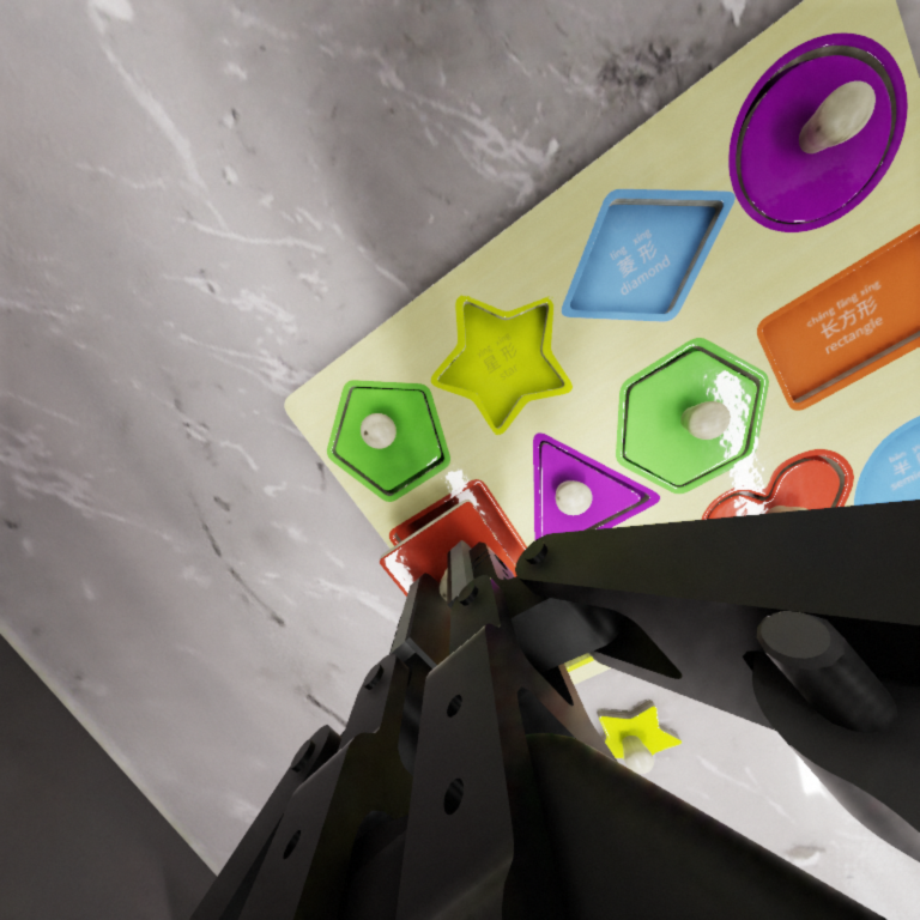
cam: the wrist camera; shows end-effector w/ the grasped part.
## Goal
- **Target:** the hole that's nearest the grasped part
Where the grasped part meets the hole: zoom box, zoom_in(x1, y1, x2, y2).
zoom_in(290, 390, 560, 660)
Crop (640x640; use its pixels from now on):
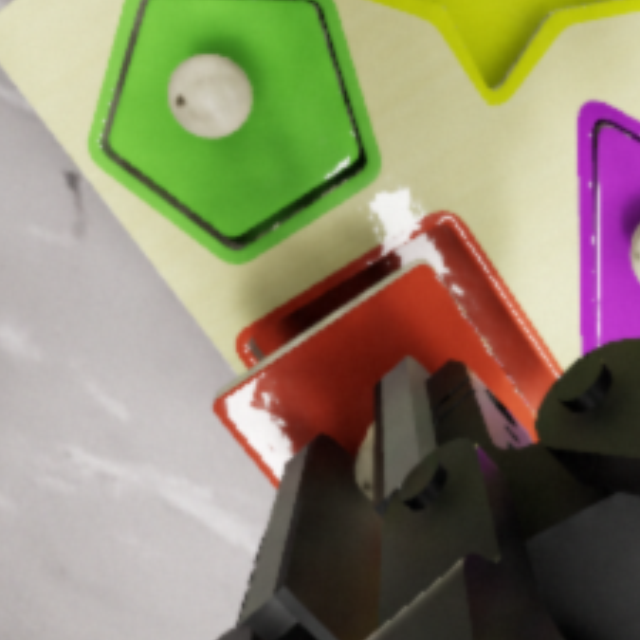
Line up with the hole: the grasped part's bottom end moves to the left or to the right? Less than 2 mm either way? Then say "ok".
Right
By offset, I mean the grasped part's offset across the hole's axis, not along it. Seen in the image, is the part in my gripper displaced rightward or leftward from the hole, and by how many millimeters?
Leftward, 3 mm
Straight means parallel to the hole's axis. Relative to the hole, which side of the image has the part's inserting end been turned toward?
Left
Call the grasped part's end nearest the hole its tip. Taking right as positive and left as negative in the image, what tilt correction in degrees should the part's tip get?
9°
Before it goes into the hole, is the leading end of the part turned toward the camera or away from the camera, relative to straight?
away
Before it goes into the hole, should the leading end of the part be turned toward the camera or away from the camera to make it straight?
toward
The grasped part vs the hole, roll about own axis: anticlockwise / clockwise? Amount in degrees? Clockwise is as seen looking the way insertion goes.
0 degrees
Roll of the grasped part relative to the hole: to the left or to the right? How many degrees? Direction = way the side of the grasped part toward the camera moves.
0 degrees
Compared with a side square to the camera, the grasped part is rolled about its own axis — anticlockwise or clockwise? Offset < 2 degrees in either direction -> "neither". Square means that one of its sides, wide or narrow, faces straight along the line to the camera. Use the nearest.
Anticlockwise
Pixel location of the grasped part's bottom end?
(387, 417)
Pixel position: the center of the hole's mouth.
(409, 378)
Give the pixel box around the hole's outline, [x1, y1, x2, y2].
[241, 217, 578, 522]
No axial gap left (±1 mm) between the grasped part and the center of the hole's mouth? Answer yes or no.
No
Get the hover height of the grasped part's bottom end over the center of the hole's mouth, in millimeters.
11
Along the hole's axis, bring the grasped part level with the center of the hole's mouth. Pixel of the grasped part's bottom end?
(392, 383)
